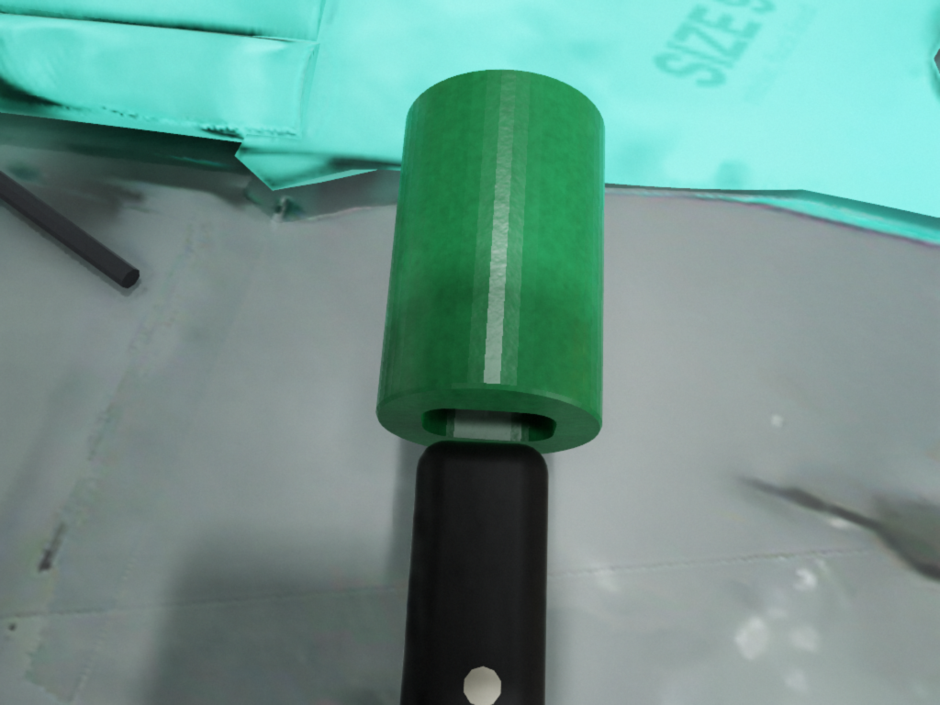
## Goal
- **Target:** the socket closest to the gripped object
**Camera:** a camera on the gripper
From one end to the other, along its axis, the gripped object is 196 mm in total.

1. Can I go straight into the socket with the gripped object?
Yes. It's lined up and straight, so guide it straight in.
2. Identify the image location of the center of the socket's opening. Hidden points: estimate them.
(488, 425)
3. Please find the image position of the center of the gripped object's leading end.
(483, 447)
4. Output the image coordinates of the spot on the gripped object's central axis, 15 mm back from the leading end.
(478, 562)
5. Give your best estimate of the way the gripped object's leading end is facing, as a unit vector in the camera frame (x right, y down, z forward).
[0.05, -0.92, 0.38]
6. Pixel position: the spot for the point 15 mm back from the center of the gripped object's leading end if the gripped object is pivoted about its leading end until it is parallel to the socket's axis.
(476, 562)
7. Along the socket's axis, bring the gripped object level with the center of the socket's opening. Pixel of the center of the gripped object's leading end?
(484, 425)
